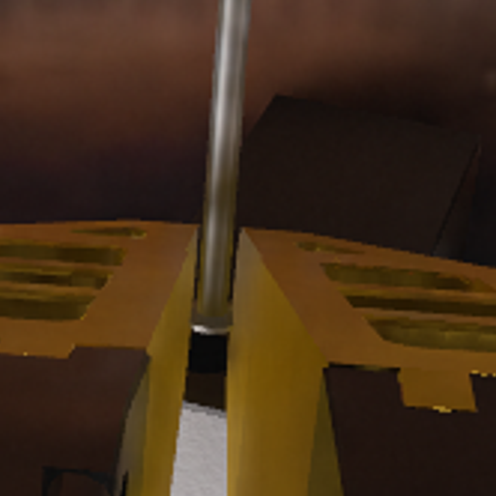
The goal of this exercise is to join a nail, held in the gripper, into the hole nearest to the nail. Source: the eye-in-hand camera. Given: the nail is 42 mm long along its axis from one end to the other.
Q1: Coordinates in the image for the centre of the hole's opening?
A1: [203, 353]

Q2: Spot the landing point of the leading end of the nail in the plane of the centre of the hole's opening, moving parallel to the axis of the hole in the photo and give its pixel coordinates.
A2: [206, 391]

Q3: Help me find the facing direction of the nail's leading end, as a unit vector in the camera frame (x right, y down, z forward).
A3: [-0.09, 0.89, 0.45]

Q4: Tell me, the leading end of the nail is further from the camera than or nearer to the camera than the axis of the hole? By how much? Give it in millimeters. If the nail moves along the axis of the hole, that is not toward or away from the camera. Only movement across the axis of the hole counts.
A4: Nearer, 5.6 mm

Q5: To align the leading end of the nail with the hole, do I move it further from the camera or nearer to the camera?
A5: Further

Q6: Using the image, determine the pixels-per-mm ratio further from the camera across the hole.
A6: 6.6

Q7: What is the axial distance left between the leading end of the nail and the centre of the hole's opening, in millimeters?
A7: 7.5 mm

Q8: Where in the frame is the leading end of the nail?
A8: [211, 318]

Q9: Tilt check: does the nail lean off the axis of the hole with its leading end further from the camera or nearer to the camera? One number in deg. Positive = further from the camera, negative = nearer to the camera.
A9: -6

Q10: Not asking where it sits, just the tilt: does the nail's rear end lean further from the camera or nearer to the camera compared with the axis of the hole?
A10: Further

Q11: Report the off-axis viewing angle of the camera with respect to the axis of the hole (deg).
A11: 55 deg
